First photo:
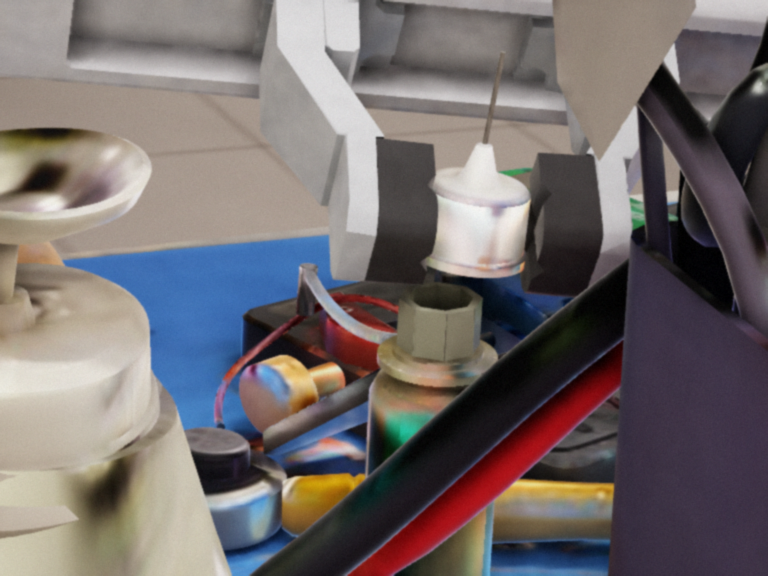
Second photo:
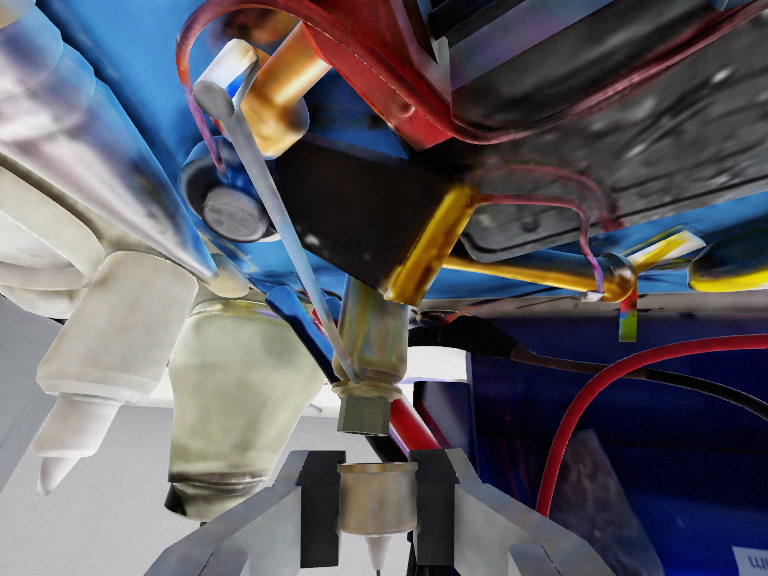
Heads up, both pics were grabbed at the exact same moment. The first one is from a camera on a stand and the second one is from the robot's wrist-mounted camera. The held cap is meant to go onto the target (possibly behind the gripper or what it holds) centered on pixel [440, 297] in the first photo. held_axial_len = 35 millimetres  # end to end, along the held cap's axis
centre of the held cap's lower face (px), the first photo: (467, 255)
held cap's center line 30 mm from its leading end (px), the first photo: (494, 81)
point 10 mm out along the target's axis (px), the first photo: (444, 240)
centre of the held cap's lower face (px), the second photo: (377, 463)
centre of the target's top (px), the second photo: (362, 433)
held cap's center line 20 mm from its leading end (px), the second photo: (378, 573)
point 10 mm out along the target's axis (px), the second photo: (358, 478)
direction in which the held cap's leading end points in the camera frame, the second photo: [-0.02, -0.87, 0.50]
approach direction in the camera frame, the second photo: [0.07, -0.87, 0.49]
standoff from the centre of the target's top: 6.4 mm
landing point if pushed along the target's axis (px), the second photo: (379, 434)
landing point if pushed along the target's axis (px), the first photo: (464, 291)
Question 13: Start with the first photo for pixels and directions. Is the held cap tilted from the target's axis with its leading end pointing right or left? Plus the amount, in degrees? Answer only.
left, 5°
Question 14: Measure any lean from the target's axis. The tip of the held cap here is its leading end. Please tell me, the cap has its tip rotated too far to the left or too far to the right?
Too far to the left.
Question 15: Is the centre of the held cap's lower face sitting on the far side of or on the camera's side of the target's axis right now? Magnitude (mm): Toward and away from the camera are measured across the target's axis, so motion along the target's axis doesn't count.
far side, 3.5 mm
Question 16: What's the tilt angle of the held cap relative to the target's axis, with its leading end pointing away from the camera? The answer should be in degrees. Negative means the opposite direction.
-1
